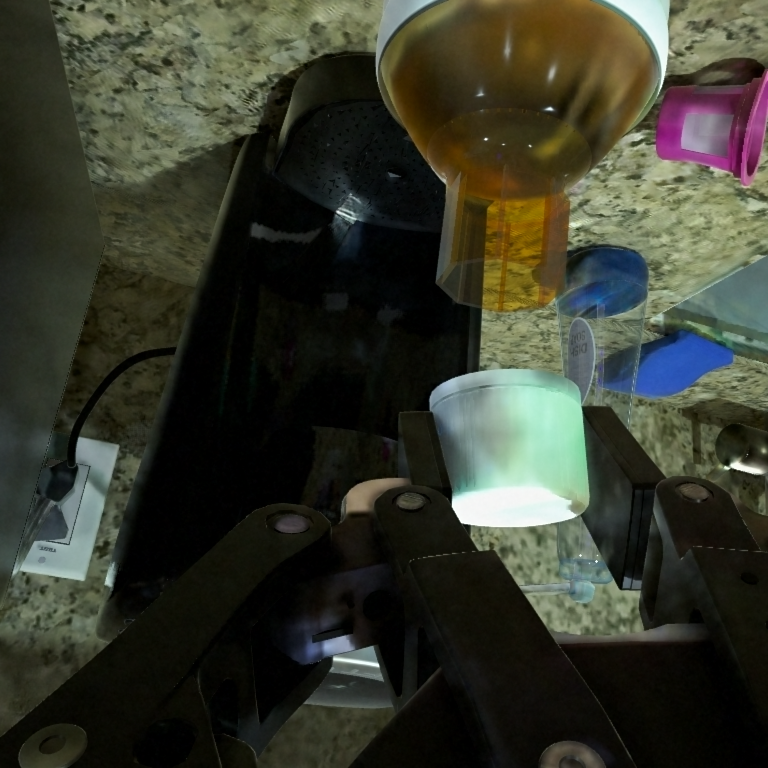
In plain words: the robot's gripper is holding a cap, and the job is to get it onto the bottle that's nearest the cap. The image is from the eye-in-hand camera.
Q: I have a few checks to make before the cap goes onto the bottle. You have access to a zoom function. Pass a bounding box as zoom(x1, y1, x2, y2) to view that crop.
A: zoom(270, 210, 680, 620)
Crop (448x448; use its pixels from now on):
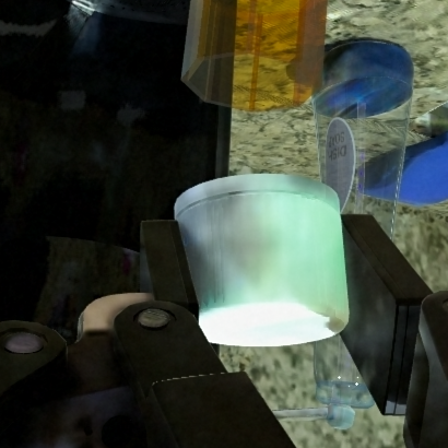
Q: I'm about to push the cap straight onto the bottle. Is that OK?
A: Not yet. Swing the cap's back end 6.7 deg to the left and 4.1 deg away from the viewer, pivoting on its leading end. Move the cap 3.2 mm to the left and 9.5 mm toward the viewer. Then slide it straight on.
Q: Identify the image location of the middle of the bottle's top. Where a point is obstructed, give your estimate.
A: [250, 83]
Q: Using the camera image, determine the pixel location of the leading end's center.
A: [255, 205]
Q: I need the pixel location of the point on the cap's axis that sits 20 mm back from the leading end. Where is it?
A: [259, 304]
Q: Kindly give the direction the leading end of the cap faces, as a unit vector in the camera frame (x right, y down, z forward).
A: [0.02, -0.92, 0.39]
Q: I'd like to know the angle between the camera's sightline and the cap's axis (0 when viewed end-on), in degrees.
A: 67.9 deg
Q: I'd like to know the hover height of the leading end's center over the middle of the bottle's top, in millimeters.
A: 21.4 mm
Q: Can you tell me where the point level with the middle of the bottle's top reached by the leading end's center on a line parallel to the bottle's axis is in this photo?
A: [264, 105]
